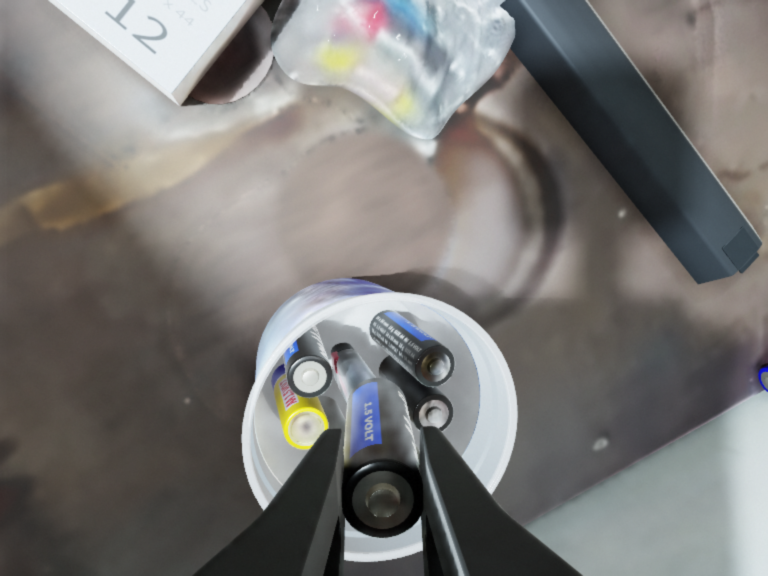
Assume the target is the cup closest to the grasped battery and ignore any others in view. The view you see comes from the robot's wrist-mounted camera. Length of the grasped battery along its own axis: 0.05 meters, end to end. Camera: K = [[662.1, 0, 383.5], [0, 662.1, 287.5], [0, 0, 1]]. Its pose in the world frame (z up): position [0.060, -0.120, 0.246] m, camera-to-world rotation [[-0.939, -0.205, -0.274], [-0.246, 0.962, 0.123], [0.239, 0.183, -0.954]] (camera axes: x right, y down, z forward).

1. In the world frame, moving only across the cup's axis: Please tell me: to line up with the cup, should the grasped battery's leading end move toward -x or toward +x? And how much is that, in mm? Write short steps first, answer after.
Move to the right ≈ 9.6 mm, along [-0.97, -0.25, 0.00]
Move toward the bottom of the picture ≈ 19.5 mm, along [-0.25, 0.97, 0.00]
x: 9.6 × -0.97 + 19.5 × -0.25 = -14.2 mm
So: 14.2 mm -x

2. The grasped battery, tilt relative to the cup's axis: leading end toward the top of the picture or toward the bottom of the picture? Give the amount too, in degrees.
3° down

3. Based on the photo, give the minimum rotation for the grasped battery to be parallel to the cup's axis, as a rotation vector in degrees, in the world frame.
[1, -12, 0]

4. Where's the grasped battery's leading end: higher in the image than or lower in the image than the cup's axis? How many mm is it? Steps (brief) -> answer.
Leading end at x=376, y=405, cup at x=386, y=432
Gap along the axis ≈ 28.3 mm
Pushed straight in, it lands at x=353, y=370
Its miss has a component of 65.2 px toward the top of the picture
Scale that way ≈ 3.35 px/mm
Offset = 65.2 / 3.35 = 19.5 mm
So: 19.5 mm higher

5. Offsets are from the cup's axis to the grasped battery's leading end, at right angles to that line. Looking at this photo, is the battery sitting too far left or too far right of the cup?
It's sitting too far left.

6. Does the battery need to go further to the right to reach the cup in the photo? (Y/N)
Y

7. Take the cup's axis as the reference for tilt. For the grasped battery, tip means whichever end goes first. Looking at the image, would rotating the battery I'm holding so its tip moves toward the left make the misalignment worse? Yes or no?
No

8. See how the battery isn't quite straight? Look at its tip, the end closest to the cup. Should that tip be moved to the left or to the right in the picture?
Left
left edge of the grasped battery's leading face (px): x=346, y=406
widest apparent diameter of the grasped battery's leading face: 59 px
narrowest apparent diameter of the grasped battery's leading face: 57 px
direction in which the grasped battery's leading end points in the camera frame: [-0.03, -0.14, 0.99]
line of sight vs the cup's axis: 27°
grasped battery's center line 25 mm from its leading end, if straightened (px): x=404, y=449
